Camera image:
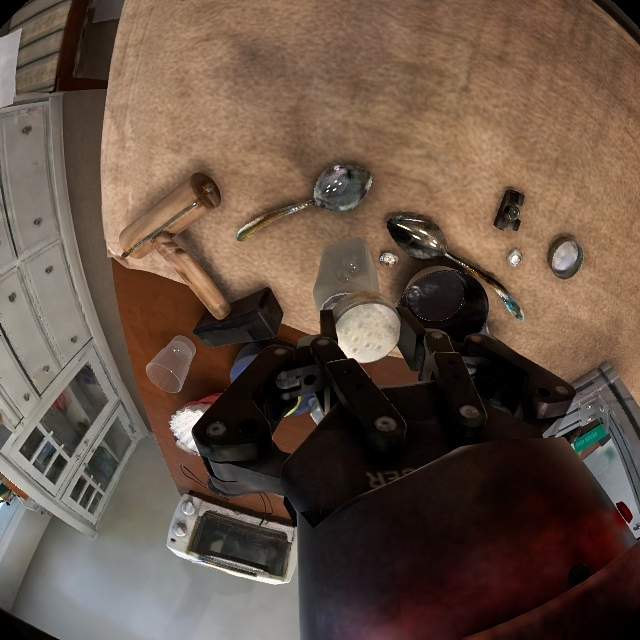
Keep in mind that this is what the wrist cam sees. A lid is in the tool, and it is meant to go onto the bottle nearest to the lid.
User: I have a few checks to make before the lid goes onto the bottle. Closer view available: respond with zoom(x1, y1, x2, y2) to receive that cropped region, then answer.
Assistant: zoom(290, 220, 440, 370)
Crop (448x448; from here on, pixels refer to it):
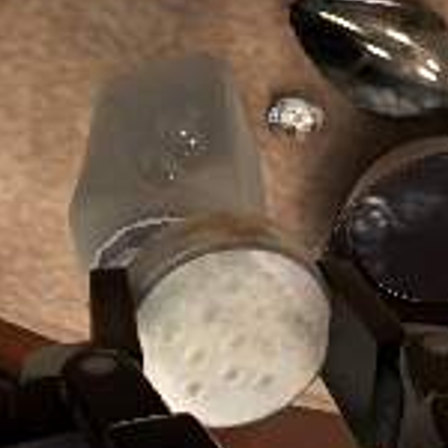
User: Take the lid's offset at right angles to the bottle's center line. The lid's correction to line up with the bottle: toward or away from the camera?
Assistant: Away
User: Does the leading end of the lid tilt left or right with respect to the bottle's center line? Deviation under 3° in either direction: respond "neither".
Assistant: left
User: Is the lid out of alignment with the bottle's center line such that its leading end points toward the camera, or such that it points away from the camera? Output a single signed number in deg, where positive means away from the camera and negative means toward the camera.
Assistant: 4
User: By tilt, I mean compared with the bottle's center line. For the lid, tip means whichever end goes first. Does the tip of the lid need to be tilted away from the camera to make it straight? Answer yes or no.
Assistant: no
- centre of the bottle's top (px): (167, 311)
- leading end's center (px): (216, 300)
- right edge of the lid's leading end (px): (316, 295)
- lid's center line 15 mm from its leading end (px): (231, 341)
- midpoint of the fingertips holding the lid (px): (217, 311)
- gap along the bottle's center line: 14.6 mm
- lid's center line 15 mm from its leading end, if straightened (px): (216, 346)
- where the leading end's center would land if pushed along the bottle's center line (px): (217, 261)
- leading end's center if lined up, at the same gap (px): (164, 351)
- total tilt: 11°
